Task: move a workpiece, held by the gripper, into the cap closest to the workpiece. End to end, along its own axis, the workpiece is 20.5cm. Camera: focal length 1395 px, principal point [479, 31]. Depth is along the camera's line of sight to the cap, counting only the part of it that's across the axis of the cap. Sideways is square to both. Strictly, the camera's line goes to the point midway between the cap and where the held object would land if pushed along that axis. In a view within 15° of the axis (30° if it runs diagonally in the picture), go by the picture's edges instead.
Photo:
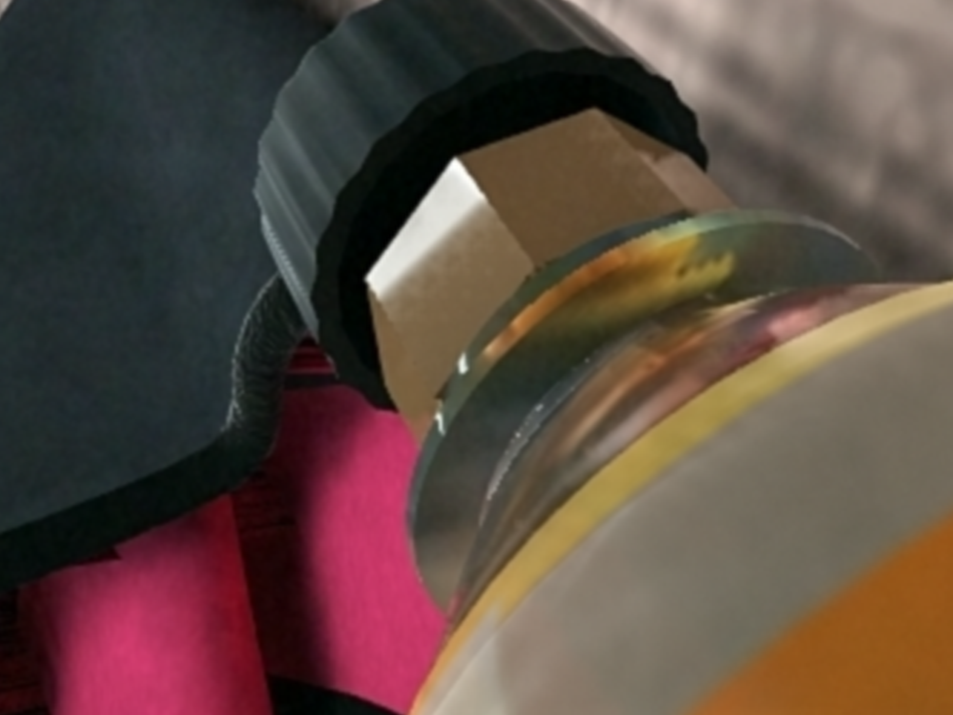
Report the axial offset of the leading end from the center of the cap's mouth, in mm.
2.7 mm

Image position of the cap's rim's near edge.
[425, 126]

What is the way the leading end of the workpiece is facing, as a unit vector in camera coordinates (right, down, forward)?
[-0.41, -0.48, 0.78]

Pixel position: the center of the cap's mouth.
[521, 245]

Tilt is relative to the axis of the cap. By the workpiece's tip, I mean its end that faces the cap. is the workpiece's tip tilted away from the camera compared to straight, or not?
no

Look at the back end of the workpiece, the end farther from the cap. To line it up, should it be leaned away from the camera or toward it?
Toward it

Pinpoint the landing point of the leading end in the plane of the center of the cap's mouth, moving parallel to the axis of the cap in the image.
[521, 248]

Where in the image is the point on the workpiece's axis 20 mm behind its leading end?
[689, 477]

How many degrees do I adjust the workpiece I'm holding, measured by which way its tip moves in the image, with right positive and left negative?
-2°

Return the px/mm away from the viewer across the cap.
10.1

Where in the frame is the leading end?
[538, 269]

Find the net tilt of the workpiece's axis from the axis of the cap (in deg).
3°
